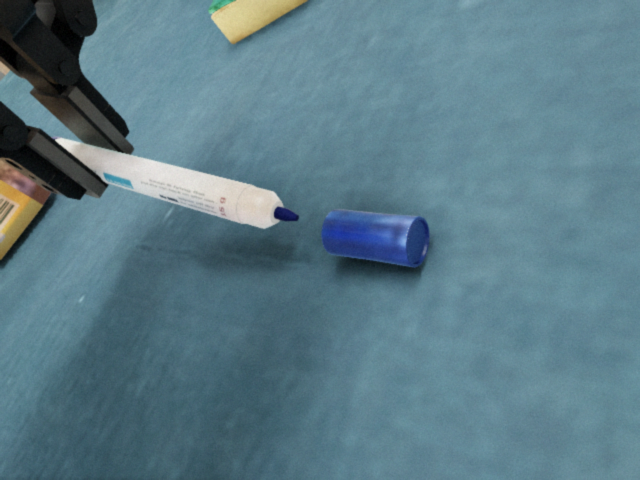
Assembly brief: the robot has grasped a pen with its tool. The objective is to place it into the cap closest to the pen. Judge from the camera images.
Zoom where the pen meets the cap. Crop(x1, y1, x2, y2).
crop(210, 100, 400, 290)
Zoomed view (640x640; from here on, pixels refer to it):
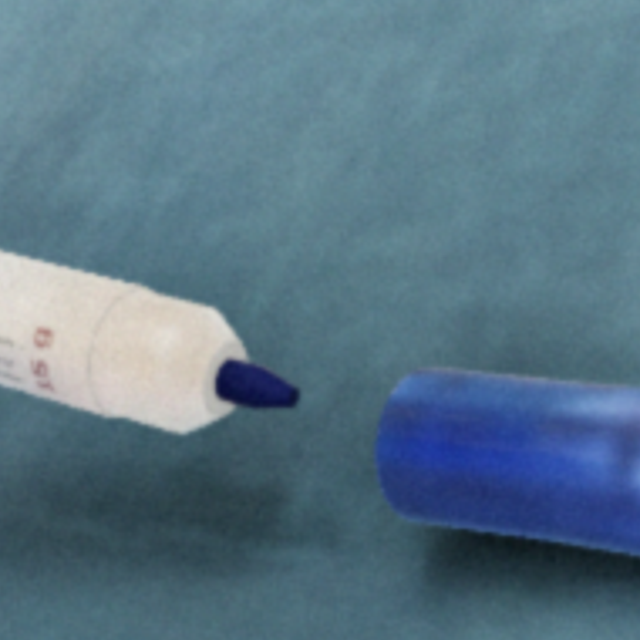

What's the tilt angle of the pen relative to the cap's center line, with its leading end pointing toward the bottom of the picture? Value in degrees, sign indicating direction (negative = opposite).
+8

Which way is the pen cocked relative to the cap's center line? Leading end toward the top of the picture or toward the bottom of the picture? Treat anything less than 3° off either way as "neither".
down

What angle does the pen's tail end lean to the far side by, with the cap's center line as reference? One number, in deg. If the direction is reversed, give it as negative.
-14

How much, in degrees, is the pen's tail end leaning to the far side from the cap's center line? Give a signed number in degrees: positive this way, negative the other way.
-14

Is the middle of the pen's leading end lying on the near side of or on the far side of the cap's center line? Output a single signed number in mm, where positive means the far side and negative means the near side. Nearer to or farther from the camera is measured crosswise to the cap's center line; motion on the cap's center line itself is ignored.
-6.7
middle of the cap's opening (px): [422, 444]
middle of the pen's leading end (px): [294, 397]
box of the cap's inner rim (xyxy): [377, 374, 463, 513]
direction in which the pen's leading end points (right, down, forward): [0.87, 0.25, -0.42]
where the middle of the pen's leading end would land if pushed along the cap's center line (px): [383, 406]
